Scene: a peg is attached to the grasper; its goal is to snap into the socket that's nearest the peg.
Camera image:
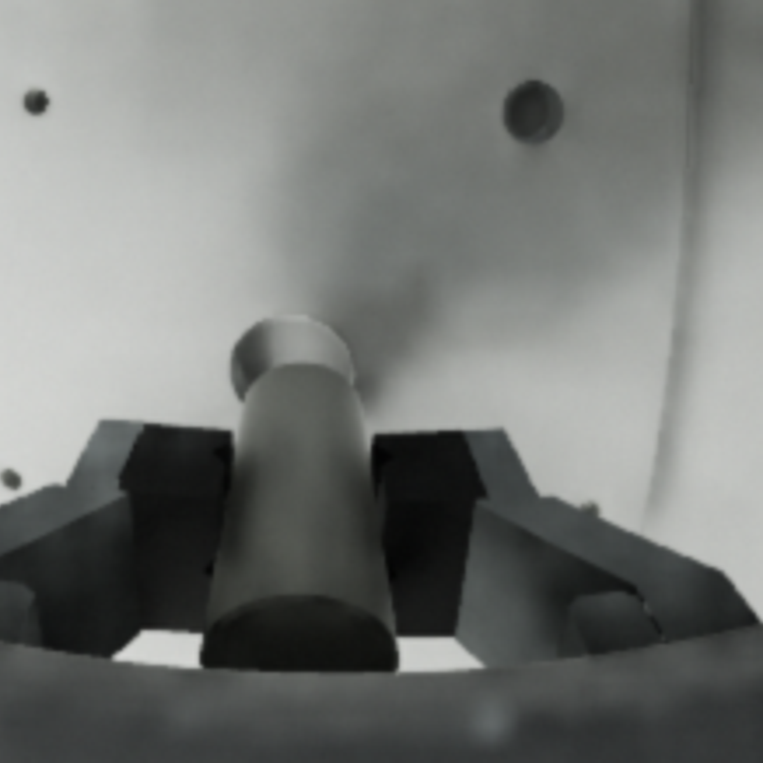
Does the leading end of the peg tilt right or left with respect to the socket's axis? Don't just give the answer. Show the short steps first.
Leading end at (302, 414)
30 mm back along its center line: (300, 542)
If it were straight, that would be at (278, 533)
The difference has a component of 24.2 px right
At about 10.01 px/mm, that's 24.2 / 10.01 = 2.4 mm
Its back end leans asin(2.4 / 30) = 5° that way, so its leading end points left
So: left
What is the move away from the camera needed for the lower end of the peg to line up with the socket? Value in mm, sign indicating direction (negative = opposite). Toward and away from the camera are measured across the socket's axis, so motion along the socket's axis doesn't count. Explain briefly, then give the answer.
Leading end at (302, 414), socket at (291, 373)
Gap along the axis ≈ 6.6 mm
Pushed straight in, it lands at (306, 396)
Its miss has a component of 19.3 px away from the camera
Scale that way ≈ 6.39 px/mm
Offset = 19.3 / 6.39 = 3.0 mm
So: -3.0
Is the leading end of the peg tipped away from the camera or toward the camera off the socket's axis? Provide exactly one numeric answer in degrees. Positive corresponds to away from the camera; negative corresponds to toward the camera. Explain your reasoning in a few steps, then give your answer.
Leading end at (302, 414)
30 mm back along its center line: (300, 542)
If it were straight, that would be at (278, 533)
The difference has a component of 5.2 px away from the camera
At about 7.91 px/mm, that's 5.2 / 7.91 = 0.7 mm
Its back end leans asin(0.7 / 30) = 1° that way, so its leading end points toward the camera
So: -1
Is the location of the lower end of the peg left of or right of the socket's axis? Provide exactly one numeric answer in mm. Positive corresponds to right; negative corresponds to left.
2.7
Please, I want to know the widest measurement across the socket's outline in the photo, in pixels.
124 px
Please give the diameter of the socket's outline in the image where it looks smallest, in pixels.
111 px
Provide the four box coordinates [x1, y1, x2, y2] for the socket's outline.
[230, 315, 353, 427]
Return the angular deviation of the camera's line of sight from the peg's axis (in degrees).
27°
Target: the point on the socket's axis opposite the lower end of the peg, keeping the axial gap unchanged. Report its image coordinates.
(286, 390)
